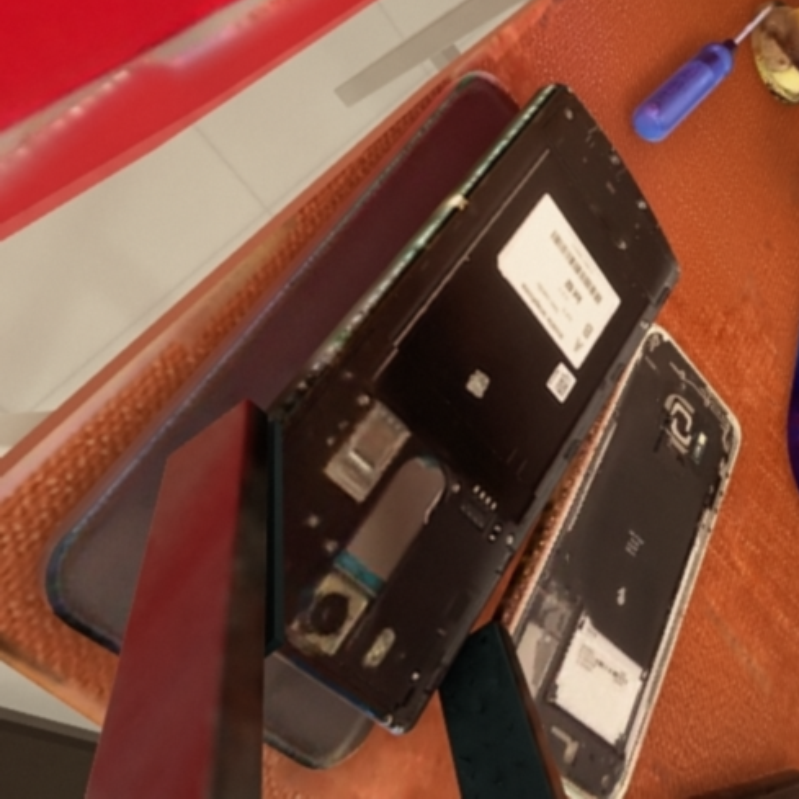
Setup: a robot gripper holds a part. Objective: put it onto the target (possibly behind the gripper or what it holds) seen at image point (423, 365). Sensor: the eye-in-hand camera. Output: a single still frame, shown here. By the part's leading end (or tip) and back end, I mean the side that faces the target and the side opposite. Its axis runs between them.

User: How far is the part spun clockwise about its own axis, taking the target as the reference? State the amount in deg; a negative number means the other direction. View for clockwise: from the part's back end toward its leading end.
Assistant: 0.0

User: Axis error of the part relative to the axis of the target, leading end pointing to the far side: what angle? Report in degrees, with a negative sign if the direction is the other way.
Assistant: 0.5

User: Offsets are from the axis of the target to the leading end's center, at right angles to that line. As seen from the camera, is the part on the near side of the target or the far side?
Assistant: far

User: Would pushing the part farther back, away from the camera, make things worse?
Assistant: Yes

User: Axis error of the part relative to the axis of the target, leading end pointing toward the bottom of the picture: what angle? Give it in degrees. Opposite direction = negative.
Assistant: -8.3

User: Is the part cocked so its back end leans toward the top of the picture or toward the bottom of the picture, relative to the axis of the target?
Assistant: down

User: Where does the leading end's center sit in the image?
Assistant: [474, 371]

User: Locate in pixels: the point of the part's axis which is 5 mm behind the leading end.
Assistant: [486, 373]

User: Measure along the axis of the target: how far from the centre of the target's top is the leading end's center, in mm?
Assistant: 13 mm

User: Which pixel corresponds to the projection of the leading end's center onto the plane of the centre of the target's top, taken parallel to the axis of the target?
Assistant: [445, 374]

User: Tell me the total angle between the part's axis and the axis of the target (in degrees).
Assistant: 8.3
